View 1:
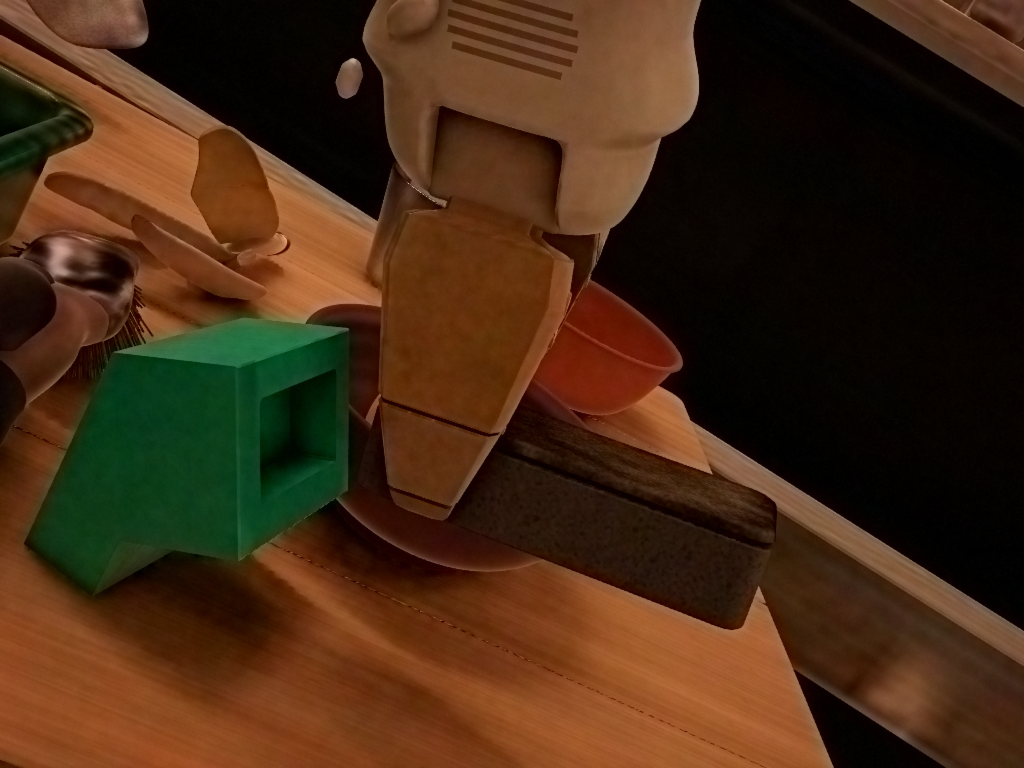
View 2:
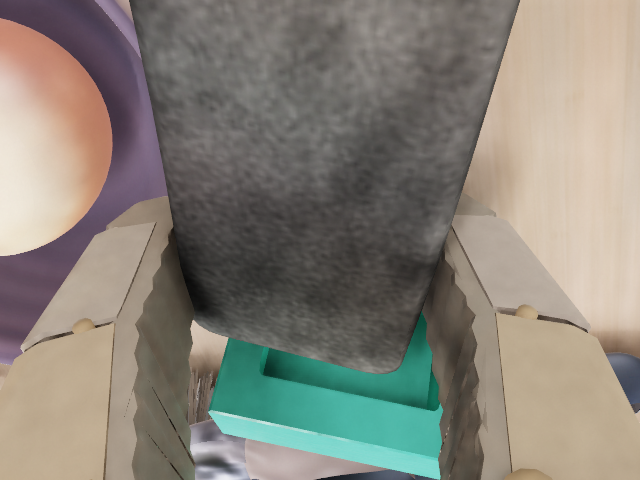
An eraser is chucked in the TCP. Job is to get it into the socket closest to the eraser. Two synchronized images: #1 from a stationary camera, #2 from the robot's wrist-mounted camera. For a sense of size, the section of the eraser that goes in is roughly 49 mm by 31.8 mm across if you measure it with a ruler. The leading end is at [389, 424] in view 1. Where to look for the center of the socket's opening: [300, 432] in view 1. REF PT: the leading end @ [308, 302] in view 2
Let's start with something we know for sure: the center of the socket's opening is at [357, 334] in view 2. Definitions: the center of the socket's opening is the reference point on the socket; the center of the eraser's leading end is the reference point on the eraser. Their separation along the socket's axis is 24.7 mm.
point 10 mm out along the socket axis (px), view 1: [328, 436]
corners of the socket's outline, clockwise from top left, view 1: [259, 399], [336, 368], [336, 461], [260, 504]
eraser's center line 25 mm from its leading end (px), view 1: [458, 450]
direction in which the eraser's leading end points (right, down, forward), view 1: [-0.93, -0.33, 0.18]
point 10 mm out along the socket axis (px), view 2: [362, 324]
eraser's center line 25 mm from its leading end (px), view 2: [313, 235]
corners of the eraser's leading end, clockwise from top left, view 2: [246, 236], [404, 273], [383, 380], [202, 334]
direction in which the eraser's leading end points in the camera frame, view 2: [-0.05, 0.65, 0.76]
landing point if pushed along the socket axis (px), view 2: [305, 331]
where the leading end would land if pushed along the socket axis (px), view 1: [322, 415]
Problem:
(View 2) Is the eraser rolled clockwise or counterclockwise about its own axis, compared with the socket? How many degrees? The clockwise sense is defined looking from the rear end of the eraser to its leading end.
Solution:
4° clockwise
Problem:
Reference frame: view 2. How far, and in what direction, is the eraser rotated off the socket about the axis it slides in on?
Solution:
4 degrees clockwise
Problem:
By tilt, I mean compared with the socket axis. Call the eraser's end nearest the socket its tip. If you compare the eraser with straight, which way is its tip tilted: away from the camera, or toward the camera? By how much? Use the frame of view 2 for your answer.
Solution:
Toward the camera, 14 degrees
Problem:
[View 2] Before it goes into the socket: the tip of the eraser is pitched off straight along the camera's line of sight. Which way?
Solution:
Toward the lens
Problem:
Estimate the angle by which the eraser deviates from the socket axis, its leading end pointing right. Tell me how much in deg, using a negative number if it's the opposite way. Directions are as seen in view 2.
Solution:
4
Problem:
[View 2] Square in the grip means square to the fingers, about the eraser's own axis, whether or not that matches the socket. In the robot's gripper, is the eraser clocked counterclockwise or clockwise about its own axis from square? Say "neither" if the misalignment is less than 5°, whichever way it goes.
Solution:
clockwise
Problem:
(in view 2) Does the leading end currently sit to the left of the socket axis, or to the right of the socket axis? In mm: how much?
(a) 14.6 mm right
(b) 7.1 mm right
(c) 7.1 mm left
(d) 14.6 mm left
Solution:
d
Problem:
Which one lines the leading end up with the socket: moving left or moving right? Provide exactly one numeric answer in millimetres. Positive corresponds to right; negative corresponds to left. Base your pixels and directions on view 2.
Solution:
14.6
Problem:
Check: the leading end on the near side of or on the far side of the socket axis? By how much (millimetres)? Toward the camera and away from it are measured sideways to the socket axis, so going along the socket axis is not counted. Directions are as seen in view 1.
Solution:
13.5 mm to the far side
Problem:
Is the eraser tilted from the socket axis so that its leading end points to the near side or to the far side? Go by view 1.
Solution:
near side
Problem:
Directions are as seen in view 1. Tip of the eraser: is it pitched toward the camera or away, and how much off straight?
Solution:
Toward, 7°
